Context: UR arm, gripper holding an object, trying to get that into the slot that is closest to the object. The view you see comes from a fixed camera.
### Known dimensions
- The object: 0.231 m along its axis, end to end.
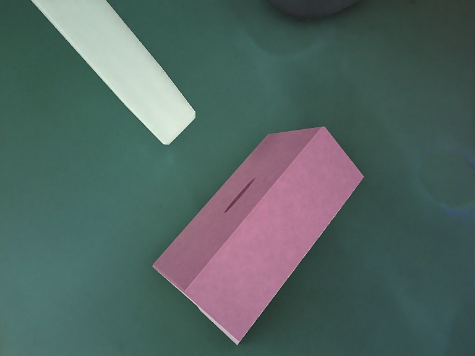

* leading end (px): (182, 130)
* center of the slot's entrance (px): (239, 195)
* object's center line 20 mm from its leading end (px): (144, 86)
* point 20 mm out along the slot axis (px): (205, 158)
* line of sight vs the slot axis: 69 degrees
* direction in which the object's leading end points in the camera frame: [0.57, 0.68, 0.46]
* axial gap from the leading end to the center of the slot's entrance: 33.2 mm
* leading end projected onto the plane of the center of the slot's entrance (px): (242, 194)

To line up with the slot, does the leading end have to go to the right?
no

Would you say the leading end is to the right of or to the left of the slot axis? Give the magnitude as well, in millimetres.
0.8 mm right

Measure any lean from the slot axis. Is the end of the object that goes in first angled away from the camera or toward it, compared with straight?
away

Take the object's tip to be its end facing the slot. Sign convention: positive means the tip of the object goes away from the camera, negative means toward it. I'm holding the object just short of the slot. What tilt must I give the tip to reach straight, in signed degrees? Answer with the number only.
-8

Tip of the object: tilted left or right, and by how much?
Left by 2°

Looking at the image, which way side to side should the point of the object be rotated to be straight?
Right

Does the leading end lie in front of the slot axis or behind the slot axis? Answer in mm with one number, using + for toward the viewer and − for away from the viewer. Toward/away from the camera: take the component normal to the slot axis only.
1.4
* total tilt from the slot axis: 9 degrees
